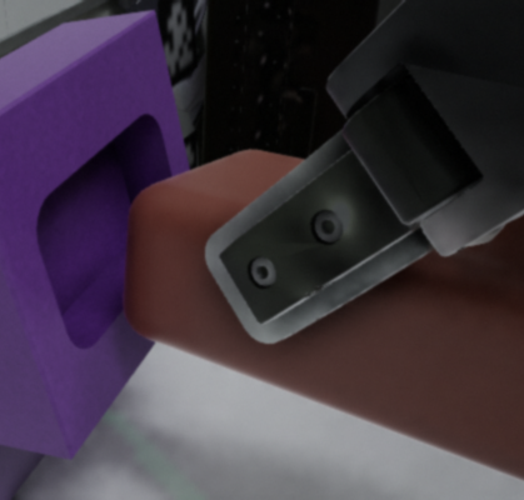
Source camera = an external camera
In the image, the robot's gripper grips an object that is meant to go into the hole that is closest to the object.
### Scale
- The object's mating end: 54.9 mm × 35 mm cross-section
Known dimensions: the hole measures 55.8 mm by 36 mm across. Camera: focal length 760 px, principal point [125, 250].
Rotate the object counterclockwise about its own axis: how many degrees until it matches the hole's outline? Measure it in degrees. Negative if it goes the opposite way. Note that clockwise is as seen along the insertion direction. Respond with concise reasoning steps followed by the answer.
Across its leading end, its midline runs from [173, 284] to [183, 173]
Matched to the hole, that would run from [181, 278] to [175, 177]
So it's rolled about 14° clockwise
Final answer: 14

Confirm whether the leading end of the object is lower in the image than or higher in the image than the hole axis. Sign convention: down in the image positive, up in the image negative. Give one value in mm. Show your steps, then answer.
Leading end at [178, 230], hole at [119, 224]
Gap along the axis ≈ 7.6 mm
Pushed straight in, it lands at [150, 229]
Its miss has a component of 4.2 px down in the image
Scale that way ≈ 4.29 px/mm
Offset = 4.2 / 4.29 = 1.0 mm
Final answer: 1.0

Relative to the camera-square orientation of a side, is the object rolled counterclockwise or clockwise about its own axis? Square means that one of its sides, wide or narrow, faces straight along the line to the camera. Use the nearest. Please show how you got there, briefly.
Across its leading end, its midline runs from [173, 284] to [183, 173]
Square to the camera, that would run from [162, 287] to [195, 173]
So it's rolled about 23° counterclockwise
Final answer: counterclockwise

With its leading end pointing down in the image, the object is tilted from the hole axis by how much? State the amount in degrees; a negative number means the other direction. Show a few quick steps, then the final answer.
Leading end at [178, 230]
50 mm back along its center line: [389, 290]
If it were straight, that would be at [399, 235]
The difference has a component of 55.3 px down in the image
At about 4.95 px/mm, that's 55.3 / 4.95 = 11.2 mm
Its back end leans asin(11.2 / 50) = 13° that way, so its leading end points up in the image
Final answer: -13

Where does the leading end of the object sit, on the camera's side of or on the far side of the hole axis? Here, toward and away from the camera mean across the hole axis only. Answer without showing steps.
far side

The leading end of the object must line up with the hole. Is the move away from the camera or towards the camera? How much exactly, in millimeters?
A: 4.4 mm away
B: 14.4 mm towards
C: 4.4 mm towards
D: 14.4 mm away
B

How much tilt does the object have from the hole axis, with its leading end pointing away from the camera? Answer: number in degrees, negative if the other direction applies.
2
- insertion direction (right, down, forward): [-0.86, -0.03, 0.52]
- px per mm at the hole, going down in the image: 4.4
